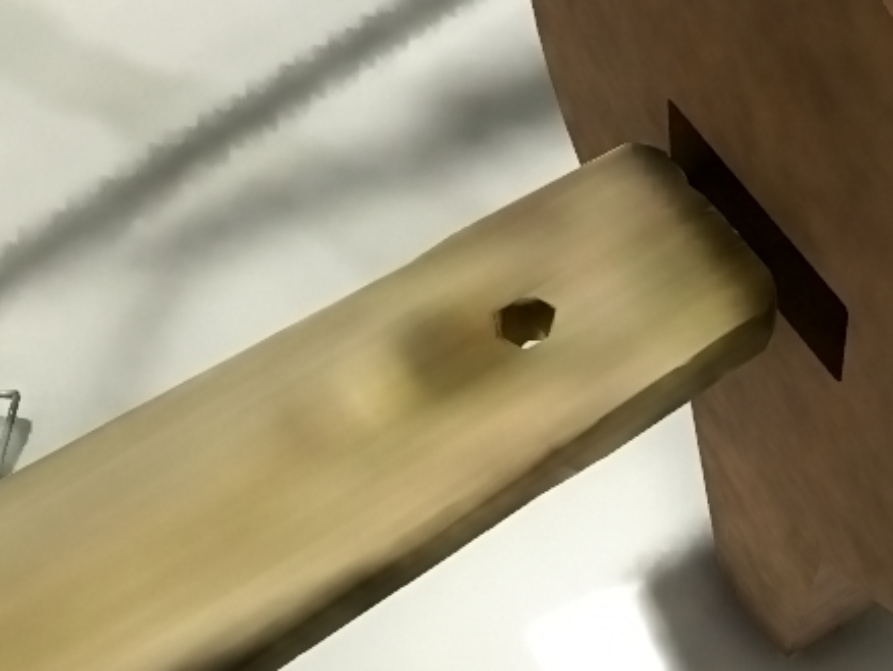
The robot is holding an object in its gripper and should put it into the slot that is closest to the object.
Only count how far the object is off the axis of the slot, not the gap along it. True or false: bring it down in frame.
True
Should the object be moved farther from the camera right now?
No
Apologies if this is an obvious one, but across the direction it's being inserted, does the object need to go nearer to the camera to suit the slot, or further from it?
nearer
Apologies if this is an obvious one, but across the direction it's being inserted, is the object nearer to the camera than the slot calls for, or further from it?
further
